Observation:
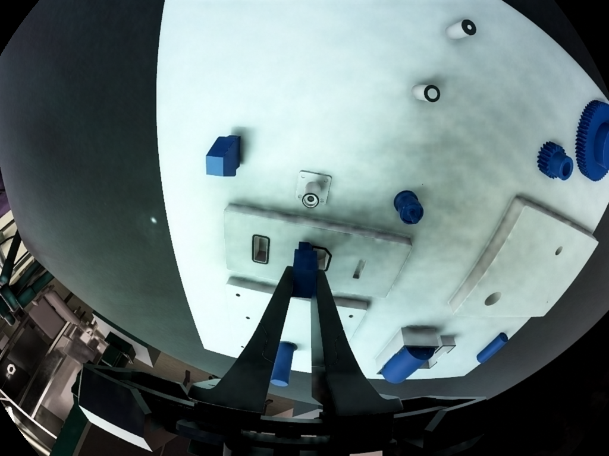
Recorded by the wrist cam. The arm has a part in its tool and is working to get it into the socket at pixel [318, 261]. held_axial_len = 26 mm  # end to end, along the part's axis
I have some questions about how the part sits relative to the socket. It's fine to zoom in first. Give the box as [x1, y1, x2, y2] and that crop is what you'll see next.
[260, 210, 360, 310]
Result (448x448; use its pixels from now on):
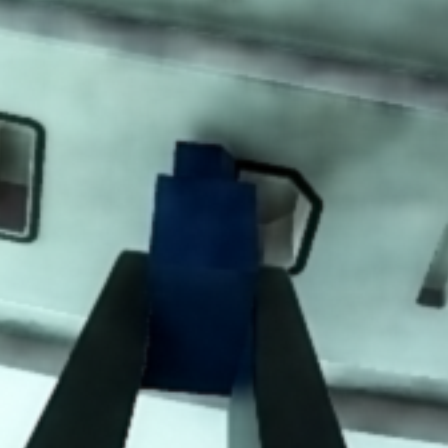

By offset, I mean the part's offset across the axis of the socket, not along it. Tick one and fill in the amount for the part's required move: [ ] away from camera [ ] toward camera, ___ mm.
Away from camera, 7.0 mm

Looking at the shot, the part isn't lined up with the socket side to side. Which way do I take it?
Right

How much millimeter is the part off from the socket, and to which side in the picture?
9.3 mm to the left

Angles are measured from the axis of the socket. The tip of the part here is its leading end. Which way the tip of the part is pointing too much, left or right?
It points too much to the left.

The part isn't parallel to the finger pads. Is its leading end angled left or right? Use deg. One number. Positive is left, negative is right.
-0.8

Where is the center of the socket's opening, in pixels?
(264, 229)

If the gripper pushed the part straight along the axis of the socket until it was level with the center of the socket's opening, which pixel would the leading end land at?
(202, 181)

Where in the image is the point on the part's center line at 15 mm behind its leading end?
(197, 269)

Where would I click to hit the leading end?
(200, 193)

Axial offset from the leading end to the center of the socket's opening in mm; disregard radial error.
2.6 mm

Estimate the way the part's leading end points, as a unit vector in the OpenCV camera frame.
[0.02, -0.54, 0.84]
